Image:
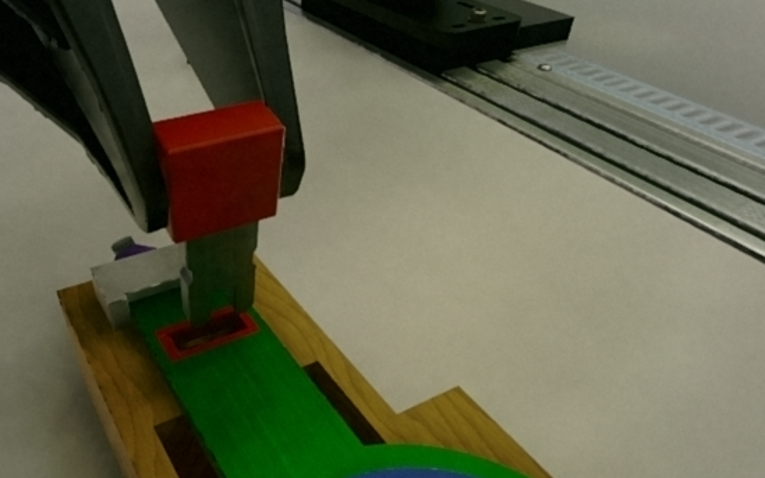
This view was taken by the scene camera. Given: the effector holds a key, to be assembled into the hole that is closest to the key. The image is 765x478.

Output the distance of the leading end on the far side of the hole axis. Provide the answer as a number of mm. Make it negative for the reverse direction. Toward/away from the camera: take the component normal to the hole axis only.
-1
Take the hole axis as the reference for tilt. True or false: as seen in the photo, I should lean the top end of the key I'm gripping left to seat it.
True
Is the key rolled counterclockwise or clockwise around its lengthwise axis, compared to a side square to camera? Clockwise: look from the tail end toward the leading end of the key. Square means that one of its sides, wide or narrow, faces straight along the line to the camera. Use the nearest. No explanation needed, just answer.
Counterclockwise
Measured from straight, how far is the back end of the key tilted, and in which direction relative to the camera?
10°, toward the camera
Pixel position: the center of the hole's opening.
(207, 330)
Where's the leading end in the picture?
(219, 317)
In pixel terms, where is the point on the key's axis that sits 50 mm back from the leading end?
(217, 134)
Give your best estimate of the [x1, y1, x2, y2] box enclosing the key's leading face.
[187, 303, 249, 332]
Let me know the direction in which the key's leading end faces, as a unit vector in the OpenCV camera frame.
[-0.09, 0.62, 0.78]
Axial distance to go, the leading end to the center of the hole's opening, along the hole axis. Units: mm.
5 mm
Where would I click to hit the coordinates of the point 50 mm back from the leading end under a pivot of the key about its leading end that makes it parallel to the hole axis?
(202, 110)
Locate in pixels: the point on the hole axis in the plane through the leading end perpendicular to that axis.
(206, 316)
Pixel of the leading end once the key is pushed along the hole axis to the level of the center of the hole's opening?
(220, 331)
